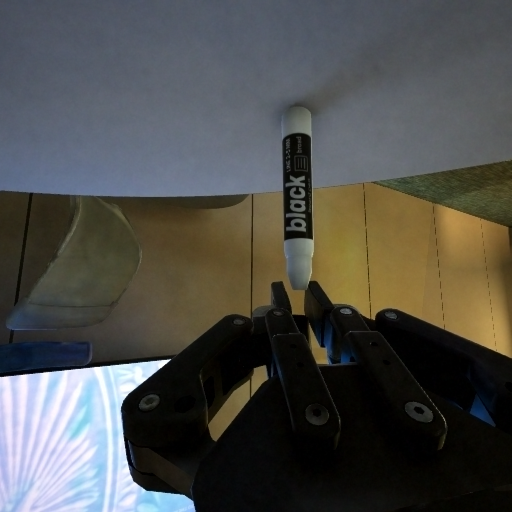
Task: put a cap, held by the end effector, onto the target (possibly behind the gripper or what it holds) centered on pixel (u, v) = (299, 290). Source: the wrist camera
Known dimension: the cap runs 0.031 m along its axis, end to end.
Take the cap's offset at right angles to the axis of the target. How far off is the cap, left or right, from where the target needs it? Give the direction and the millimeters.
2.9 mm left

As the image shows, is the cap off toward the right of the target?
No

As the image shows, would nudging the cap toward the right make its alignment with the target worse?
No

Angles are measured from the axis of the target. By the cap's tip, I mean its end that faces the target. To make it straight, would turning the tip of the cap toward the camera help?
No

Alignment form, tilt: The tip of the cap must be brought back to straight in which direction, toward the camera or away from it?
The tip must be brought back 5° away from the camera.
